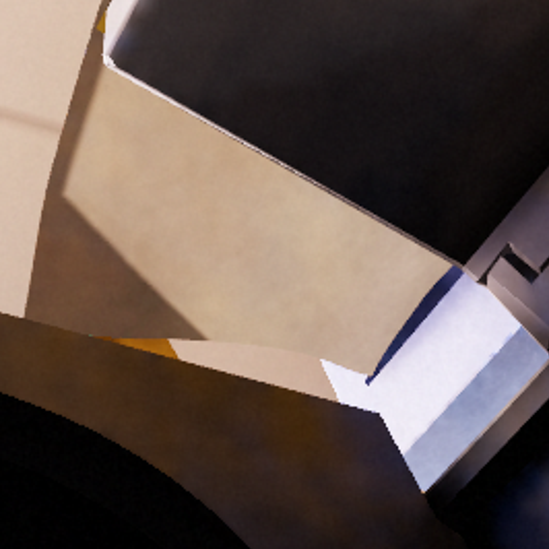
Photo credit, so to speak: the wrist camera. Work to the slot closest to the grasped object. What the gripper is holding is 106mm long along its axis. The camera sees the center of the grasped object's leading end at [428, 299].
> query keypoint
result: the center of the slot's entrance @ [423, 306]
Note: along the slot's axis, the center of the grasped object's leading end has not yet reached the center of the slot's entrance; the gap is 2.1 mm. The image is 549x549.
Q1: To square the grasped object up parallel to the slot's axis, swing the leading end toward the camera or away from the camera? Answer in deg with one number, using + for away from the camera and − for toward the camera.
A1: -8
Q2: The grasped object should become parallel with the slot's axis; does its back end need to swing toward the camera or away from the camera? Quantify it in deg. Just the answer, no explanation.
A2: 8° away
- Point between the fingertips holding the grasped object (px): [201, 199]
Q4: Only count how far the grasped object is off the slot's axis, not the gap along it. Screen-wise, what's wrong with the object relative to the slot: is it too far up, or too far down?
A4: It's too far up on the screen.
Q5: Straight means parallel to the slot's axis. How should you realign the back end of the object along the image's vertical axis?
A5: Tilt it up
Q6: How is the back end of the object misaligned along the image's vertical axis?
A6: Tilted down
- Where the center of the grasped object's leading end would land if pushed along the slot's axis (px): [433, 302]
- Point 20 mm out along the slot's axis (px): [375, 284]
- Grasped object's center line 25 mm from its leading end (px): [374, 275]
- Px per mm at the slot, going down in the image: 3.5
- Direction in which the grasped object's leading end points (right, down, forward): [0.67, 0.32, 0.67]
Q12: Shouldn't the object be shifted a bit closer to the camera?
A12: No
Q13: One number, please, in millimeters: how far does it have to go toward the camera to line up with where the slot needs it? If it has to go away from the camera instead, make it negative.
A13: -2.6 mm
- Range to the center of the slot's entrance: 15.3 cm
